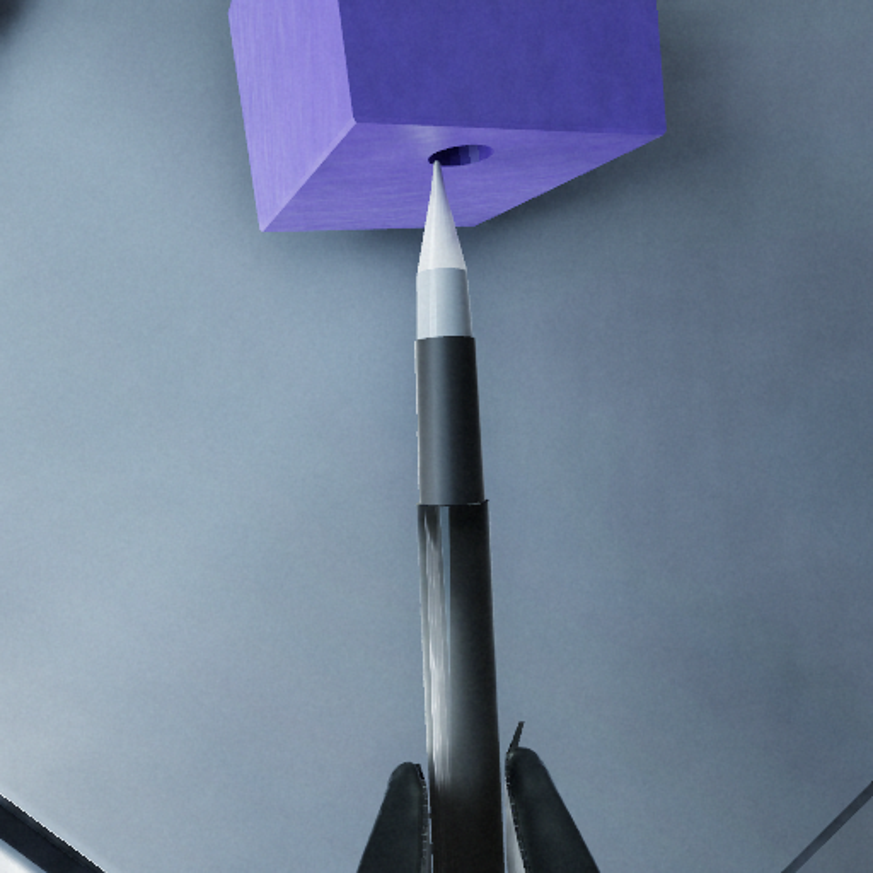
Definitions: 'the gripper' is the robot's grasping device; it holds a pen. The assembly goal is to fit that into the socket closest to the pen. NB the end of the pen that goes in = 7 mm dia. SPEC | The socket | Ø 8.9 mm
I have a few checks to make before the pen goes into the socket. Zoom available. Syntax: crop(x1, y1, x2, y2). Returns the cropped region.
crop(310, 110, 600, 400)
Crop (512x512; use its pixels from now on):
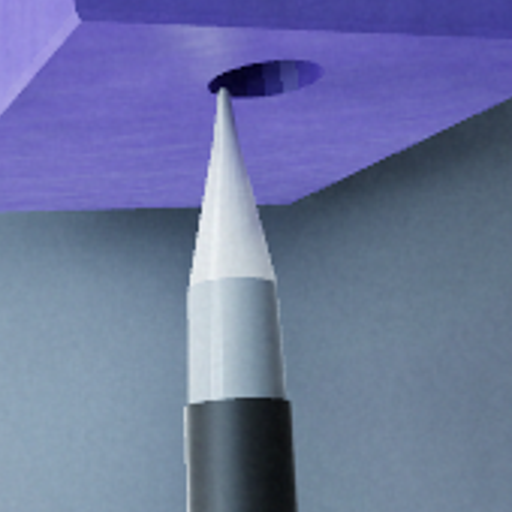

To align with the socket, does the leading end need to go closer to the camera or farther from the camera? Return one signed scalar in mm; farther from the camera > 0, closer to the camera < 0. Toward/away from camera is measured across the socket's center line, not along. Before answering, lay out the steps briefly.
Leading end at (224, 90), socket at (266, 79)
Gap along the axis ≈ 0.3 mm
Pushed straight in, it lands at (223, 86)
Its miss has a component of 0.5 px farther from the camera
Scale that way ≈ 3.87 px/mm
Offset = 0.5 / 3.87 = 0.1 mm
=> -0.1

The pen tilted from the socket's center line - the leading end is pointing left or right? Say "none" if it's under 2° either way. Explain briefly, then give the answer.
Leading end at (224, 90)
20 mm back along its center line: (235, 352)
If it were straight, that would be at (254, 354)
The difference has a component of 17.6 px left
At about 12.89 px/mm, that's 17.6 / 12.89 = 1.4 mm
Its tail end leans asin(1.4 / 20) = 4° that way, so its leading end points right
=> Right

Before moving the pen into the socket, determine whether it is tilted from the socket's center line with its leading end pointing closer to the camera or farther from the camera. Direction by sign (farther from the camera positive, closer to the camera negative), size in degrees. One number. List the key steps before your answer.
If it were straight, the pen would be seen about 74° from end-on
It's seen about 68° from end-on
Its tail end leans 74 - 68 = 6° closer to the camera, so its leading end points farther from the camera
=> 6

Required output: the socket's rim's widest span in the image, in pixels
117 px

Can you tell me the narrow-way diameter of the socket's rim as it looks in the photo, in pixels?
35 px

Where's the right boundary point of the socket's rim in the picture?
(325, 71)

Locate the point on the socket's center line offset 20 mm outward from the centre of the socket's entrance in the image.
(295, 344)

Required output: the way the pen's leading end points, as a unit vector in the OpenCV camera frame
[-0.04, -1.00, -0.02]
